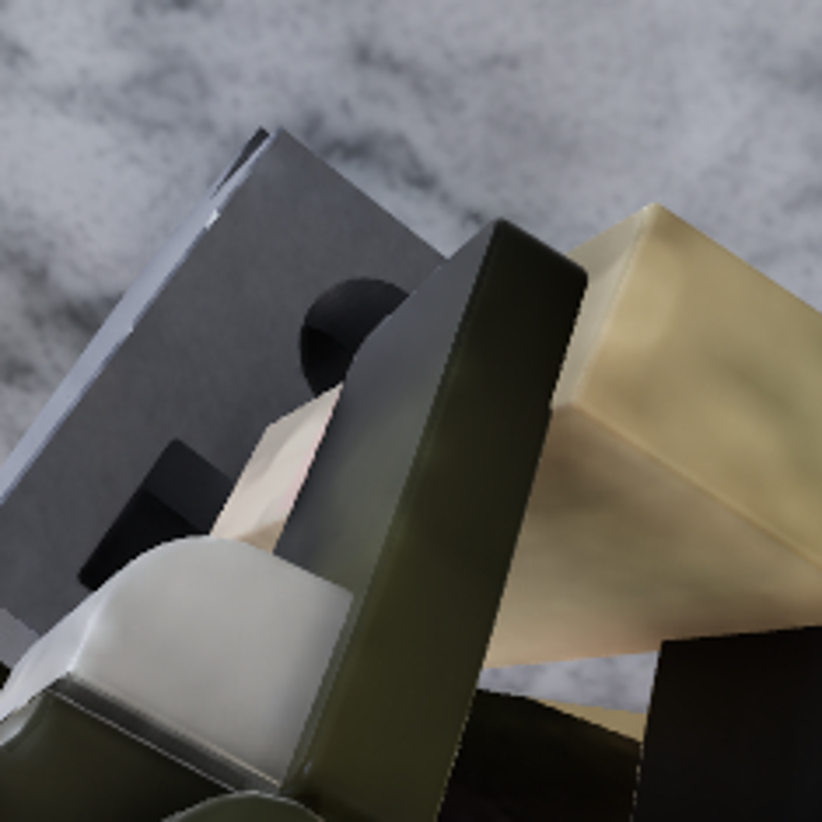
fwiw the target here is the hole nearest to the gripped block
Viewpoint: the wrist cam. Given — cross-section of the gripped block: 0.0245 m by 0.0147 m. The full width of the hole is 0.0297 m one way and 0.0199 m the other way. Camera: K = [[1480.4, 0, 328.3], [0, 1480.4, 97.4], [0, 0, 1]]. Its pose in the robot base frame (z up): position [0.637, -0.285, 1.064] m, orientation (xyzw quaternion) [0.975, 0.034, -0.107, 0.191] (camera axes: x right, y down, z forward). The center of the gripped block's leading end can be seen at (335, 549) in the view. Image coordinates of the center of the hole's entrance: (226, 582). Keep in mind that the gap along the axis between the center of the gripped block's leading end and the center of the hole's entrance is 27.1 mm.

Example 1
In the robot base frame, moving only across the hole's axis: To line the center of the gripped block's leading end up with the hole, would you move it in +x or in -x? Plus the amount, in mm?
-x, 2.3 mm
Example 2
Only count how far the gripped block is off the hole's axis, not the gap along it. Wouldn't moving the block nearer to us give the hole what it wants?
Yes
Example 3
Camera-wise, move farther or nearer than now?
Nearer
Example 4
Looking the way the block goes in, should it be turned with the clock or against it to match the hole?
With it
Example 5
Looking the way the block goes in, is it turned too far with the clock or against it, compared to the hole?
Against it
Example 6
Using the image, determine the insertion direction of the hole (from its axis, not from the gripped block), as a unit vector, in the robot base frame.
[-0.48, -0.68, -0.55]
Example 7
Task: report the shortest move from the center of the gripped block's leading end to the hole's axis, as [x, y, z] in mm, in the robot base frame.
[-2.3, 0.1, 1.8]
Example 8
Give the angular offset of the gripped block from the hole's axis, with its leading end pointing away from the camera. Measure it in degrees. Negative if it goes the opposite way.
1
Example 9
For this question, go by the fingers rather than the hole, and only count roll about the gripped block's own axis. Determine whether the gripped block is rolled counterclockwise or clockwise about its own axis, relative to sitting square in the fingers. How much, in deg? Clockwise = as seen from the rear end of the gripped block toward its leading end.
Clockwise, 2°
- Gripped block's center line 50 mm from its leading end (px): (580, 471)
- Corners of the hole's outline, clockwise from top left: (174, 435), (368, 585), (282, 736), (74, 578)
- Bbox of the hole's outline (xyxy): [74, 435, 368, 736]
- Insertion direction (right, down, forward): [-0.36, 0.37, 0.85]
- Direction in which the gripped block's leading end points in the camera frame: [-0.35, 0.37, 0.86]
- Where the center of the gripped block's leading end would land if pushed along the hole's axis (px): (249, 576)
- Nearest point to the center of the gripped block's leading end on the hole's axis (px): (309, 556)
